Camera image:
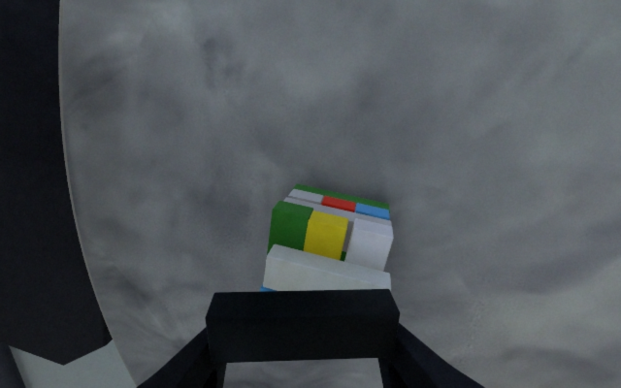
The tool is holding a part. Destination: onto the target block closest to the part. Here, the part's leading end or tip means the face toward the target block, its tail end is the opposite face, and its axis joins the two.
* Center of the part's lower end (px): (302, 311)
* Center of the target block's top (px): (324, 240)
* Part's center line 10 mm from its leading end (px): (304, 338)
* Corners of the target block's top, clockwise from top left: (307, 218), (348, 228), (340, 260), (302, 251)
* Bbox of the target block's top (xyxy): [302, 218, 348, 260]
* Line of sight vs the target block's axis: 30 deg
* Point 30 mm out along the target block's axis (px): (310, 284)
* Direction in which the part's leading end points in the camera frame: [-0.05, -0.36, 0.93]
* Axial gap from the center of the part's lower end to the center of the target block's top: 40.1 mm
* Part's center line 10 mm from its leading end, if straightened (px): (295, 337)
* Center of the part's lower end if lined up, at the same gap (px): (304, 305)
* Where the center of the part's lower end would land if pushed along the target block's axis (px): (323, 244)
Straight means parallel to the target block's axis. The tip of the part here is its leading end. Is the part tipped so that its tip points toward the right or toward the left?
Its tip points toward the left.
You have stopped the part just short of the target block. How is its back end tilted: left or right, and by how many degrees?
Right, 14°
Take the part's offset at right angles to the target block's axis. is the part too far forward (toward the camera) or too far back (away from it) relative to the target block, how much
too far back, 2.3 mm
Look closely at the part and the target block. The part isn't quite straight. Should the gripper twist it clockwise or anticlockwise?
clockwise
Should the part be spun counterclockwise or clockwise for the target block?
Clockwise
